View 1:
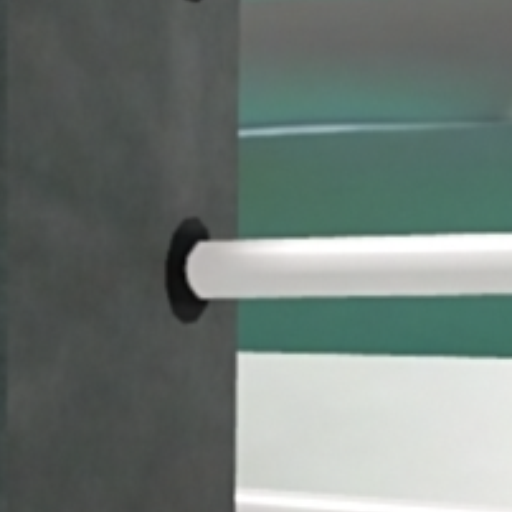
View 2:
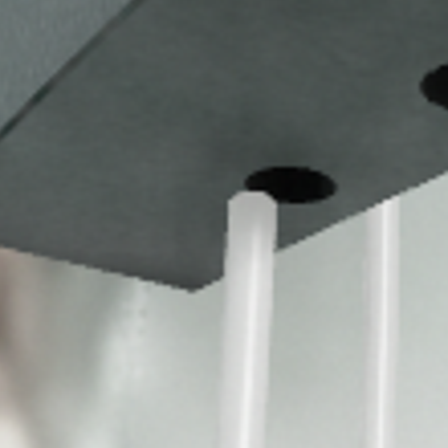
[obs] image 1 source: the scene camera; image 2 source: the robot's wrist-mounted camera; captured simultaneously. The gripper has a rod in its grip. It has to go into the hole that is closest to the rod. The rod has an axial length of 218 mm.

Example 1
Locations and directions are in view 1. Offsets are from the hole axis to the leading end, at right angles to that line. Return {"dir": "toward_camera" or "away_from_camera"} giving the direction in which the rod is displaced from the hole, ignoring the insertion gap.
{"dir": "toward_camera"}

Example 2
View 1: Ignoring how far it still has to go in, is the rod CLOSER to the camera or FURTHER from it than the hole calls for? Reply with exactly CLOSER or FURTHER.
CLOSER

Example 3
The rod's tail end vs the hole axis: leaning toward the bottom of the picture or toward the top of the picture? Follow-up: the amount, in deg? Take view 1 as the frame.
3° up

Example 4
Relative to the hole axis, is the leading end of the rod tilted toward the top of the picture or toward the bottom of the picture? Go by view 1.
down
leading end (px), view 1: (196, 269)
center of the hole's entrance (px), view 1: (190, 270)
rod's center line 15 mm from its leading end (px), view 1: (364, 266)
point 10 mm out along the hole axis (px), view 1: (298, 274)
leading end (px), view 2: (253, 198)
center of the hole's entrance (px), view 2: (291, 185)
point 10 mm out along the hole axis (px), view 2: (286, 279)
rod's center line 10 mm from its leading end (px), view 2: (247, 293)
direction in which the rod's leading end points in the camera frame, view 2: [0.07, -0.98, 0.20]
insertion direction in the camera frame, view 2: [0.07, -0.99, 0.14]
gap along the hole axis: 2.9 mm
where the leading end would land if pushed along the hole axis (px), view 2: (254, 171)
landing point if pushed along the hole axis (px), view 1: (165, 268)

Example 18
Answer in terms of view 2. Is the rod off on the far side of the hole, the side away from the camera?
No
